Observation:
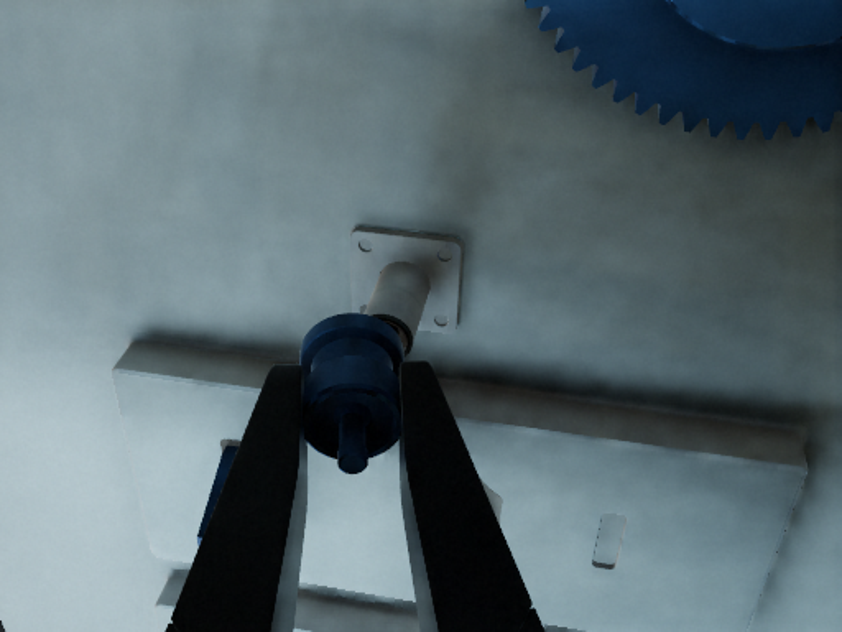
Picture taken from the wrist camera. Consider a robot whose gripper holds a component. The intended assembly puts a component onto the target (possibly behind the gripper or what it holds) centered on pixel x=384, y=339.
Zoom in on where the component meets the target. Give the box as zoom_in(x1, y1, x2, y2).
zoom_in(240, 240, 500, 500)
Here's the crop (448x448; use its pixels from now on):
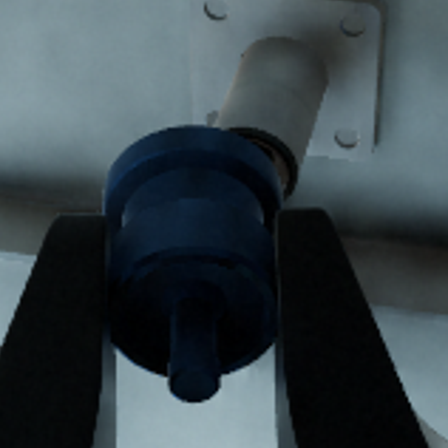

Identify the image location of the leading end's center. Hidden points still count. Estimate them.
(193, 194)

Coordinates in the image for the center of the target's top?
(248, 171)

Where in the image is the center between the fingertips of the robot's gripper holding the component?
(176, 232)

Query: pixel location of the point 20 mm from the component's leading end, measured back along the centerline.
(194, 364)

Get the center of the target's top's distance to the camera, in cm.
13.2 cm

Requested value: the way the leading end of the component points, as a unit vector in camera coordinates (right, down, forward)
[-0.07, -0.58, 0.81]

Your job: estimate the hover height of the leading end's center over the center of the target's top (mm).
3.7 mm

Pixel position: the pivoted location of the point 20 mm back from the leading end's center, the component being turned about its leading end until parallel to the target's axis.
(126, 360)

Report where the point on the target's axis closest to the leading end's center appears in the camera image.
(239, 197)

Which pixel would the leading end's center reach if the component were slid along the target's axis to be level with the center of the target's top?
(203, 167)

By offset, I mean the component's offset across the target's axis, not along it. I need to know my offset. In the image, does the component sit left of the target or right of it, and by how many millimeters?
Left of it, 3.7 mm

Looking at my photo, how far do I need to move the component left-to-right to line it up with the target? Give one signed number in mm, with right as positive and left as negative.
+3.7 mm

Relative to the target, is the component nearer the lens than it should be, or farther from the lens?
Farther

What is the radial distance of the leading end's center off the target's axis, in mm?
3.9 mm
